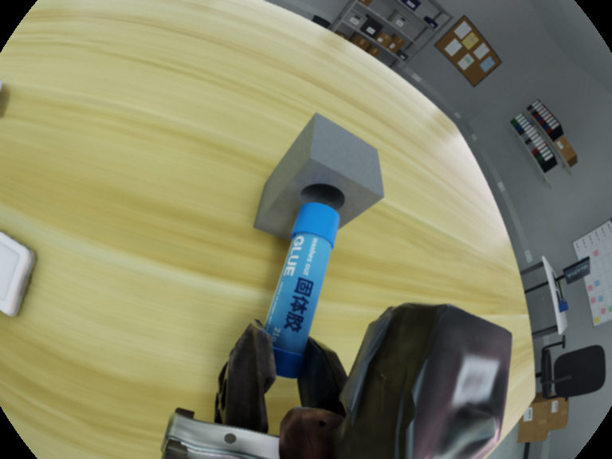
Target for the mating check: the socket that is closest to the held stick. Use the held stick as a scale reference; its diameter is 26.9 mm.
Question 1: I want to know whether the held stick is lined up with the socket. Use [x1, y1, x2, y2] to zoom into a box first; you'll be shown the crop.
[200, 130, 430, 360]
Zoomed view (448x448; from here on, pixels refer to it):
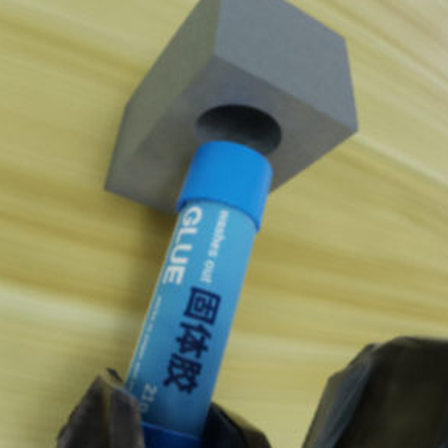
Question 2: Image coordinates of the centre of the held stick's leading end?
(233, 164)
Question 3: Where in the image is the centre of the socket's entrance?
(237, 134)
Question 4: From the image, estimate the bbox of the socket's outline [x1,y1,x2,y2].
[193, 104, 281, 160]
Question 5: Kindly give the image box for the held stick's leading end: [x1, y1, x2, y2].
[194, 140, 272, 185]
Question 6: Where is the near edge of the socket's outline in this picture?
(239, 104)
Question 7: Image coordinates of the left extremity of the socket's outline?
(193, 131)
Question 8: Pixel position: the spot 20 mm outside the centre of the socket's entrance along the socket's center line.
(233, 186)
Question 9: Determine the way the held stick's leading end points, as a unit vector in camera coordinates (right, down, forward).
[0.27, -0.85, 0.45]
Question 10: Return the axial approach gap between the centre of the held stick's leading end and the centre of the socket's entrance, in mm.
5.7 mm
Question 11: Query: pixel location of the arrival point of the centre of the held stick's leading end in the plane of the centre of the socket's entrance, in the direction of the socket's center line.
(234, 150)
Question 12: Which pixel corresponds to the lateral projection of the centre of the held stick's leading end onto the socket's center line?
(236, 148)
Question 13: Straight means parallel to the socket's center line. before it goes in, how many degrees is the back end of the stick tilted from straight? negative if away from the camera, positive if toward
-4°
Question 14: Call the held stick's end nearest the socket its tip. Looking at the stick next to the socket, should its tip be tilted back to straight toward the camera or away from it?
Its tip should be tilted back away from the camera.
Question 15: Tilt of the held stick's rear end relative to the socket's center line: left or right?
left
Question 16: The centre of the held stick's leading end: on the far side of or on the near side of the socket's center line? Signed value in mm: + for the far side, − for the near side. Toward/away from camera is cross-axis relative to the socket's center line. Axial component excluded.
8.5
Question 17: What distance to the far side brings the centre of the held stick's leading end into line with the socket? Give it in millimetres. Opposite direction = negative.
-8.5
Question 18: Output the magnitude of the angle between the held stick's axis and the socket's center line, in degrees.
11°
